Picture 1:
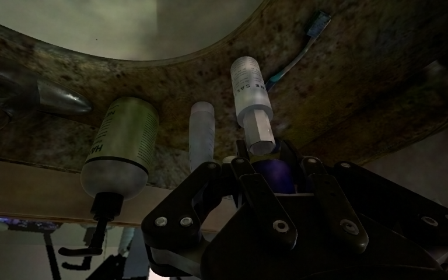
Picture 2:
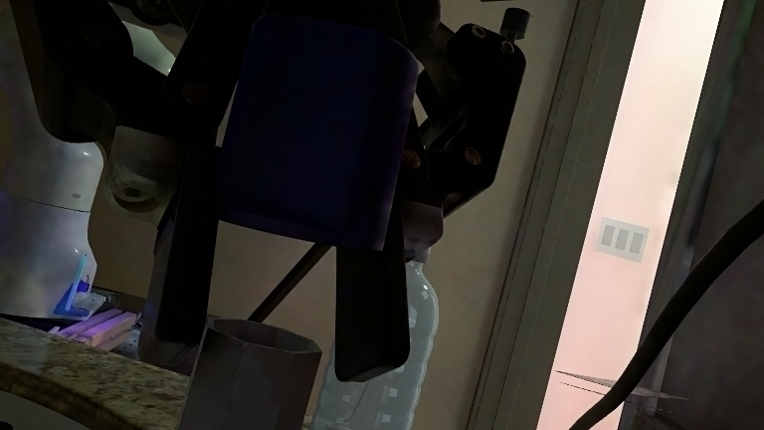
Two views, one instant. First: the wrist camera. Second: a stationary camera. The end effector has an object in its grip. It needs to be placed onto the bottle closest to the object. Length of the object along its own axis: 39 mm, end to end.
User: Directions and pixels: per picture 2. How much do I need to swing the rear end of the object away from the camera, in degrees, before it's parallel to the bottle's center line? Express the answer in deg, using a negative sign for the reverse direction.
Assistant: 2.5
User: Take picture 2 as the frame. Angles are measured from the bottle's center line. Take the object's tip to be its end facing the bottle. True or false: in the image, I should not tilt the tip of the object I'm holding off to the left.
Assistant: False
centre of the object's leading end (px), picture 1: (267, 170)
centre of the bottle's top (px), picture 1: (261, 148)
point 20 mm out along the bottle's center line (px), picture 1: (266, 169)
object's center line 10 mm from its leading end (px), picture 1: (268, 182)
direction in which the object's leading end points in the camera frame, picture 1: [0.01, -0.81, 0.59]
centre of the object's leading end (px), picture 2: (295, 232)
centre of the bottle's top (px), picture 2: (264, 334)
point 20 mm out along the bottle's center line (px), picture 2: (293, 236)
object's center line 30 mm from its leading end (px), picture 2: (328, 85)
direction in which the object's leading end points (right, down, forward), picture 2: [-0.22, 0.98, 0.00]
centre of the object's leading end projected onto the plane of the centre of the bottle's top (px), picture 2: (266, 334)
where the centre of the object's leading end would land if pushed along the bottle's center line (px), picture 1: (262, 148)
